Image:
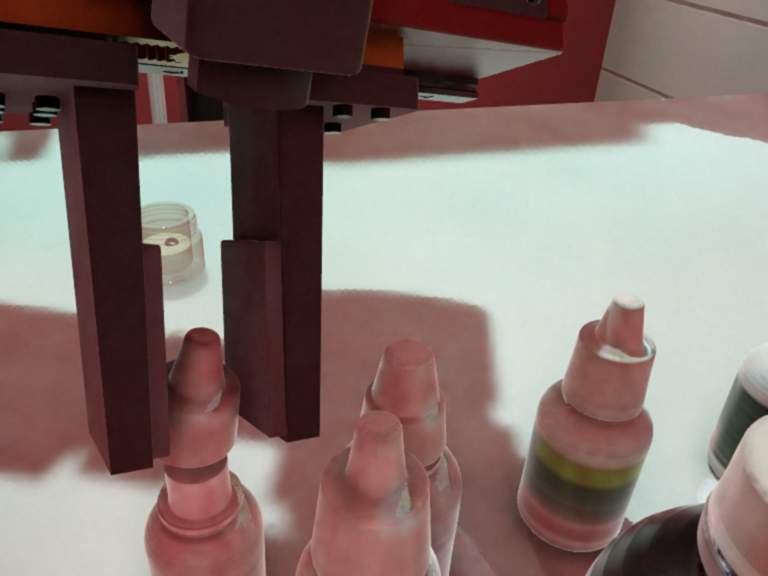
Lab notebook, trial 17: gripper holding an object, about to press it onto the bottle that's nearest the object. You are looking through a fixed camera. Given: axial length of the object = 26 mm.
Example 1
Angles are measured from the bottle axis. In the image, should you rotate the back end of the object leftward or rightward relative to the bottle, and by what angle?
Leftward, 11°
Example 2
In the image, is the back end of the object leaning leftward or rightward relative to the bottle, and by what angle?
Rightward, 11°
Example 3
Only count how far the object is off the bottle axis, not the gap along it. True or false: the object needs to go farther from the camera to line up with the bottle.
False
